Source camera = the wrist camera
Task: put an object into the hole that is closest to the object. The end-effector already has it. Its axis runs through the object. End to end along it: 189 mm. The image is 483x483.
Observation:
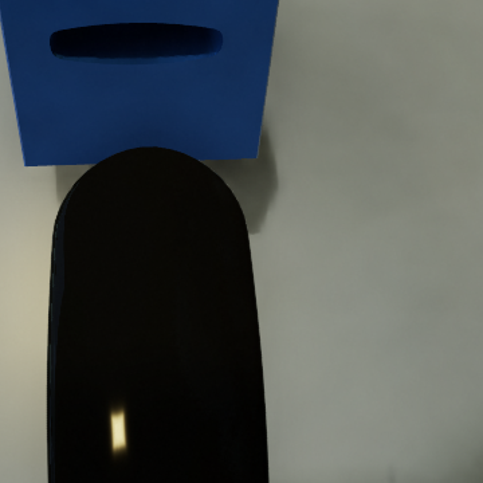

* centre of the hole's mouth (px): [137, 44]
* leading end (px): [150, 151]
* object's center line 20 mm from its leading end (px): [154, 337]
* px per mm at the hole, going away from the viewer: 7.0
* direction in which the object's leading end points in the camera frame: [-0.06, -0.92, 0.40]
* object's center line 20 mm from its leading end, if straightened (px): [165, 298]
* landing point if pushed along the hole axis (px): [138, 43]
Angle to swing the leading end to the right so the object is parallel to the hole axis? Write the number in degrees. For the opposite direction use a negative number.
-4
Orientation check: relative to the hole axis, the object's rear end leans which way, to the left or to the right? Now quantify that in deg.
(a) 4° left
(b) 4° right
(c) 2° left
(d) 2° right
a
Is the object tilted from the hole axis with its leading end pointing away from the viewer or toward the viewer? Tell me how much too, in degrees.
toward, 22°
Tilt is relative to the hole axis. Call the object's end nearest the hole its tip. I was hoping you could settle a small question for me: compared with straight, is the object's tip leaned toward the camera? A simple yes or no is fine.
Yes
